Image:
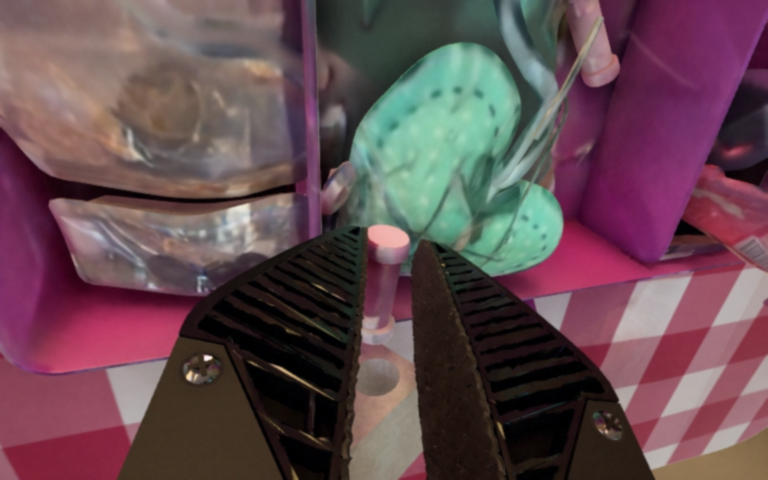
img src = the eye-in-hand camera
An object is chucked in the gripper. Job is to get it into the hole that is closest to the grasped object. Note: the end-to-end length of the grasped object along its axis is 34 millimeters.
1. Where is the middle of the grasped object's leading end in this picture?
[372, 331]

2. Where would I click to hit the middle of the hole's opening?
[375, 376]

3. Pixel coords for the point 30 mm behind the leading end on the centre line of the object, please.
[390, 247]

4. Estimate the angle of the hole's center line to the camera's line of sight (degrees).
42°

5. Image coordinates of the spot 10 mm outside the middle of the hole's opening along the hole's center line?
[373, 353]

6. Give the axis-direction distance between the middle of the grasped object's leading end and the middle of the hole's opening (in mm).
16.1 mm

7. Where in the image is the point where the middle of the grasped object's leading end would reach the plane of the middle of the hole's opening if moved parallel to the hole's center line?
[374, 369]

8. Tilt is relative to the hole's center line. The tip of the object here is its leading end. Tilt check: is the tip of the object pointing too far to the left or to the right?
left

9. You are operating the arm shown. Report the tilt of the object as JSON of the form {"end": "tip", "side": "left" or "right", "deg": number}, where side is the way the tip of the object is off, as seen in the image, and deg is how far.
{"end": "tip", "side": "left", "deg": 12}

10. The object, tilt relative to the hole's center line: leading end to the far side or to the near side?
Far side

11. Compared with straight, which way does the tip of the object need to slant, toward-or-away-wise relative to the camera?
Toward the camera

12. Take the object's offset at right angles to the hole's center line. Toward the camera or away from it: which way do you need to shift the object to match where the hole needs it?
Toward

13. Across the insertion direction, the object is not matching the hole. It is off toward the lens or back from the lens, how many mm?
Back from the lens, 2.8 mm.
